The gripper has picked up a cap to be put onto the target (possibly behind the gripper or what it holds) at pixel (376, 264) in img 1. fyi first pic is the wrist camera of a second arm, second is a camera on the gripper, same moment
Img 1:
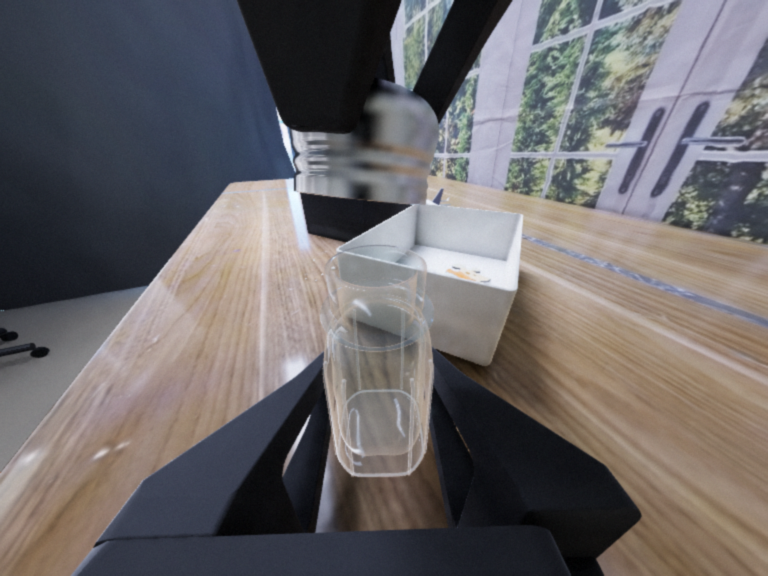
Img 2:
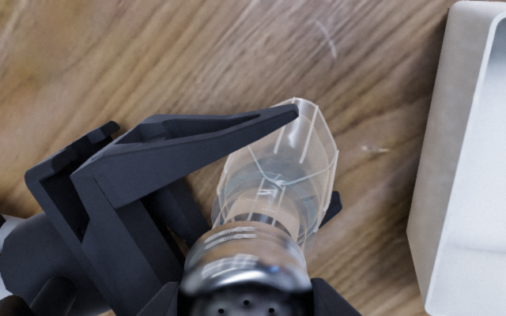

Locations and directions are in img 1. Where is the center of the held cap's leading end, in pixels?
(362, 198)

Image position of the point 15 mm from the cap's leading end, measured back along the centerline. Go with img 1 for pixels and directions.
(366, 130)

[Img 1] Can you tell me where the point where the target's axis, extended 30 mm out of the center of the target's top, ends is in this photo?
(372, 145)

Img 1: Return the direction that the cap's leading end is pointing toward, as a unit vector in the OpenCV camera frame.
[-0.10, 0.92, 0.37]

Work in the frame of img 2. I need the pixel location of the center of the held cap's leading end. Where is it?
(245, 272)

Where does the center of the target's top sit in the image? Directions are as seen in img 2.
(255, 247)

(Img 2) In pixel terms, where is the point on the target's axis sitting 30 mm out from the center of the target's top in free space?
(233, 313)

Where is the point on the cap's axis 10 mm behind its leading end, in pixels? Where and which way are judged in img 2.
(245, 297)

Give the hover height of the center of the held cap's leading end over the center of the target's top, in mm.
18

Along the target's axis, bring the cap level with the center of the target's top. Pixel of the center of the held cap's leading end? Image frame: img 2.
(257, 237)

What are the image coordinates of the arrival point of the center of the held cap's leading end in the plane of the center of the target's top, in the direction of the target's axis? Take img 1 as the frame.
(365, 260)

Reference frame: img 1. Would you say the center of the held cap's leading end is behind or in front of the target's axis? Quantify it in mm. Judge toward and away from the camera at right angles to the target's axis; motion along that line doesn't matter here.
2 mm behind

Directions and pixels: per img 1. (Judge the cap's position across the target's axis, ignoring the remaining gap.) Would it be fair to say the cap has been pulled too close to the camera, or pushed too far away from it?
pushed

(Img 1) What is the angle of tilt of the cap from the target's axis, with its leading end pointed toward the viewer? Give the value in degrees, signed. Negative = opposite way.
11

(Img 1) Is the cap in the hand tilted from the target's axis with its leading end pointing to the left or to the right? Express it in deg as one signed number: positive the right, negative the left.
-7

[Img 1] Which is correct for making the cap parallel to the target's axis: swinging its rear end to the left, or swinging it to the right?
left
